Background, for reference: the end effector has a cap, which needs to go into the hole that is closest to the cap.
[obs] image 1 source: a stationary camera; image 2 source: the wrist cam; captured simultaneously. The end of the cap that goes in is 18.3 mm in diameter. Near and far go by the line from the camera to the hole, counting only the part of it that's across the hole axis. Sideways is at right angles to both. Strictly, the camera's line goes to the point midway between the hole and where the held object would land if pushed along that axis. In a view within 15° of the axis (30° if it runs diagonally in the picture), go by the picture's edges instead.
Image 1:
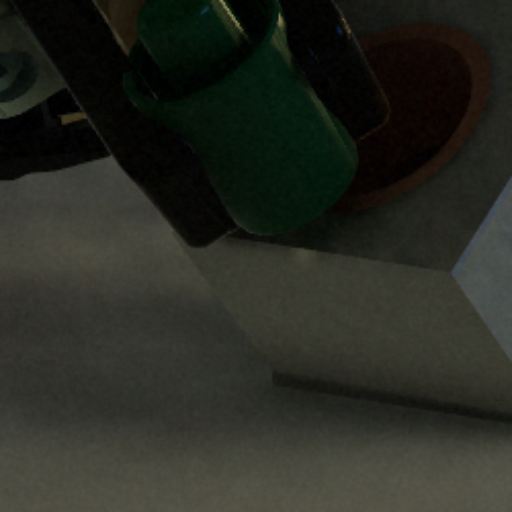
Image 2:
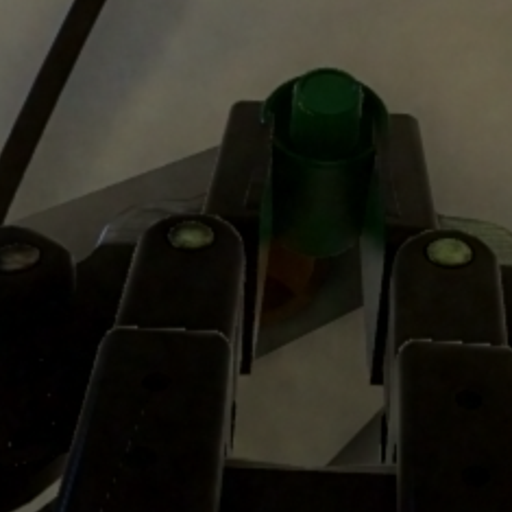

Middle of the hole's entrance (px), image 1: (377, 117)
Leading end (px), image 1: (296, 184)
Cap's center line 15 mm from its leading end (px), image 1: (230, 88)
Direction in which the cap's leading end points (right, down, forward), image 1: [0.46, 0.68, 0.57]
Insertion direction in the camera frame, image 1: [0.44, 0.64, 0.63]
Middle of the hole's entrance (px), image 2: (239, 253)
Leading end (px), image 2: (316, 217)
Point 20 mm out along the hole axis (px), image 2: (244, 156)
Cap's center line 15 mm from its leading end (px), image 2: (322, 151)
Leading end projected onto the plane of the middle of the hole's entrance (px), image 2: (314, 230)
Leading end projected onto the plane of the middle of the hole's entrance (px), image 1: (308, 201)
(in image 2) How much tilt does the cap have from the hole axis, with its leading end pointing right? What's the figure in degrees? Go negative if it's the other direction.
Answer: 0
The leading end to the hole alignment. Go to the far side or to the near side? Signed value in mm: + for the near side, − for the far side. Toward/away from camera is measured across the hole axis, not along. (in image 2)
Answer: 5
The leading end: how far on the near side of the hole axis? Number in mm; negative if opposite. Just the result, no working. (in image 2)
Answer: -5
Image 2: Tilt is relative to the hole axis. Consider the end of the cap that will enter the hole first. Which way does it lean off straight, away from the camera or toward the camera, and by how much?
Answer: Away from the camera, 4°
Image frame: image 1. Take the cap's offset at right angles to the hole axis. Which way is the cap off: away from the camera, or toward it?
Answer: toward
